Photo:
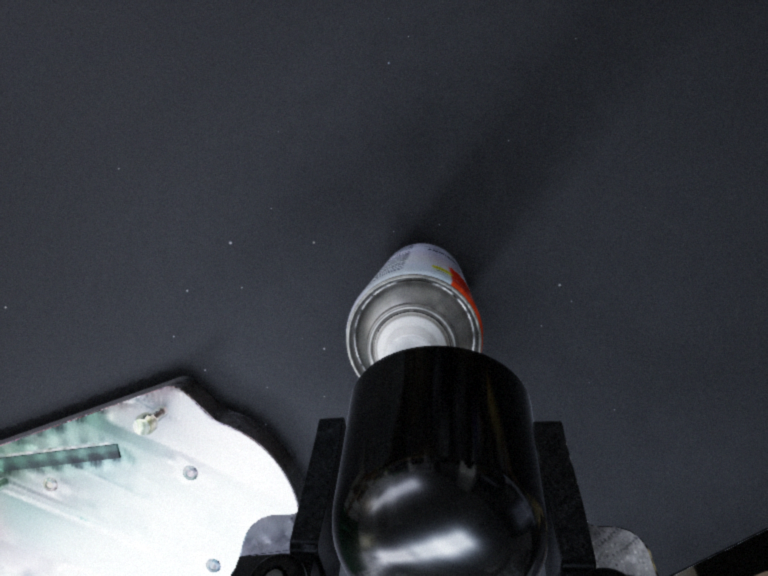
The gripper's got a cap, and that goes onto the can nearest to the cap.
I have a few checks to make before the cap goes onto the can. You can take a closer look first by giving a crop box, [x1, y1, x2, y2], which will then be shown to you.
[280, 246, 610, 576]
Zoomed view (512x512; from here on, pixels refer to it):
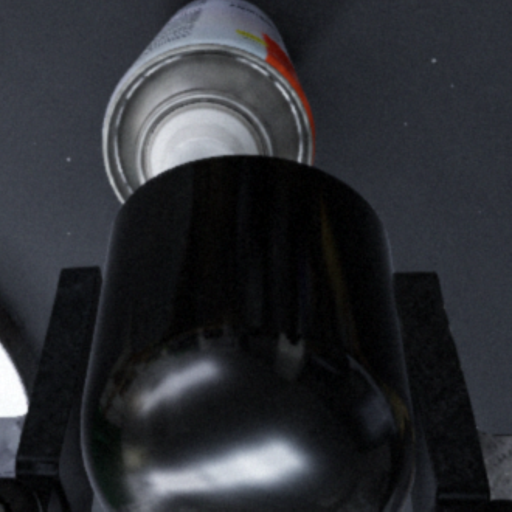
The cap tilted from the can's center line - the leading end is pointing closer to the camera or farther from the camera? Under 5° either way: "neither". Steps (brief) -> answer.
If it were straight, the cap would be seen about 23° from end-on
It's seen about 49° from end-on
Its rear end leans 49 - 23 = 26° farther from the camera, so its leading end points closer to the camera
=> closer
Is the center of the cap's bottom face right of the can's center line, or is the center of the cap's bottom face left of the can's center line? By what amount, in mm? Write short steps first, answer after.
Leading end at [246, 257], can at [202, 178]
Gap along the axis ≈ 15.6 mm
Pushed straight on, it lands at [246, 227]
Its miss has a component of 46.2 px right
Scale that way ≈ 4.78 px/mm
Offset = 46.2 / 4.78 = 9.7 mm
=> 9.7 mm right
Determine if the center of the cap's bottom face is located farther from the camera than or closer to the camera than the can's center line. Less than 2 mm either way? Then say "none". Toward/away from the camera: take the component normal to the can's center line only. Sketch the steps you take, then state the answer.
Leading end at [246, 257], can at [202, 178]
Gap along the axis ≈ 15.6 mm
Pushed straight on, it lands at [246, 227]
Its miss has a component of 46.2 px farther from the camera
Scale that way ≈ 4.56 px/mm
Offset = 46.2 / 4.56 = 10.1 mm
=> farther
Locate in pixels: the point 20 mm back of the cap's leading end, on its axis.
[245, 348]
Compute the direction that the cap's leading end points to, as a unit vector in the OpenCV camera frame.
[0.10, -0.58, 0.81]
